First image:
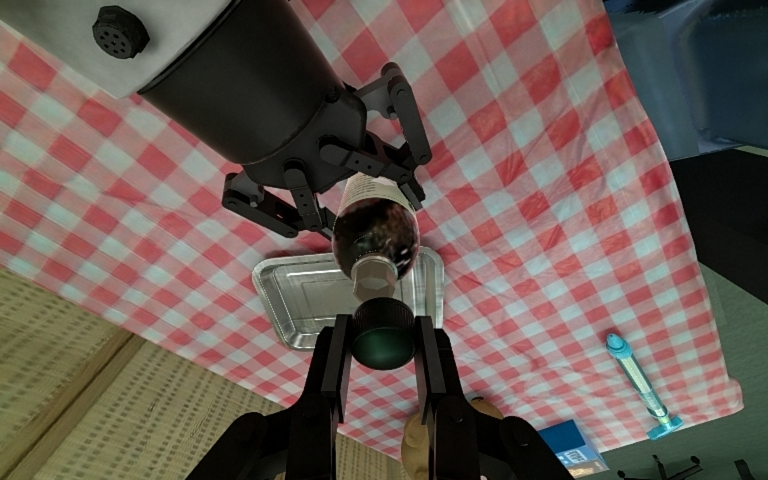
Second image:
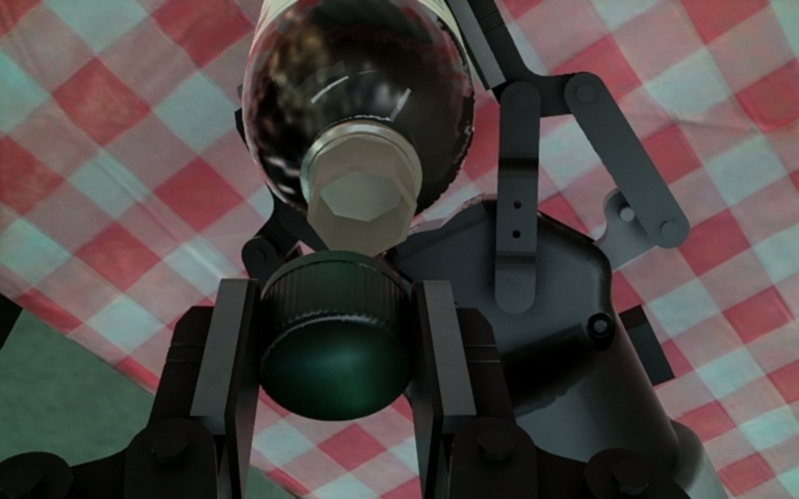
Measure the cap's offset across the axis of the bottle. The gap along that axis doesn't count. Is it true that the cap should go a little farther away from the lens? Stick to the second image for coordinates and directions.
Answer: No

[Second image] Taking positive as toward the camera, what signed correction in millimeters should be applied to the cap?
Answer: +6 mm

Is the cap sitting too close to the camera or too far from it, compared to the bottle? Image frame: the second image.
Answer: Too far

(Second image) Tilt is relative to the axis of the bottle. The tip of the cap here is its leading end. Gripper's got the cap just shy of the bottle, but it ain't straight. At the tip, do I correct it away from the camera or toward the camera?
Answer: Away

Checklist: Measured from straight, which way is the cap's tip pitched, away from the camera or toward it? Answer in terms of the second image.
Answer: The tip is pitched 3° toward the camera.

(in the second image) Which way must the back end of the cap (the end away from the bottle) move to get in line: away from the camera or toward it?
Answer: Toward it

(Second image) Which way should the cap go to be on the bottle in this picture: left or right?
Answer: right

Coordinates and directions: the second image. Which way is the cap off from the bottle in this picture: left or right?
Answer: left

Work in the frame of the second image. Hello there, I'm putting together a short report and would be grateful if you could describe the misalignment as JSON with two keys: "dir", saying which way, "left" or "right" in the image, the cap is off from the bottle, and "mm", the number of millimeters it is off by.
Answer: {"dir": "left", "mm": 5}
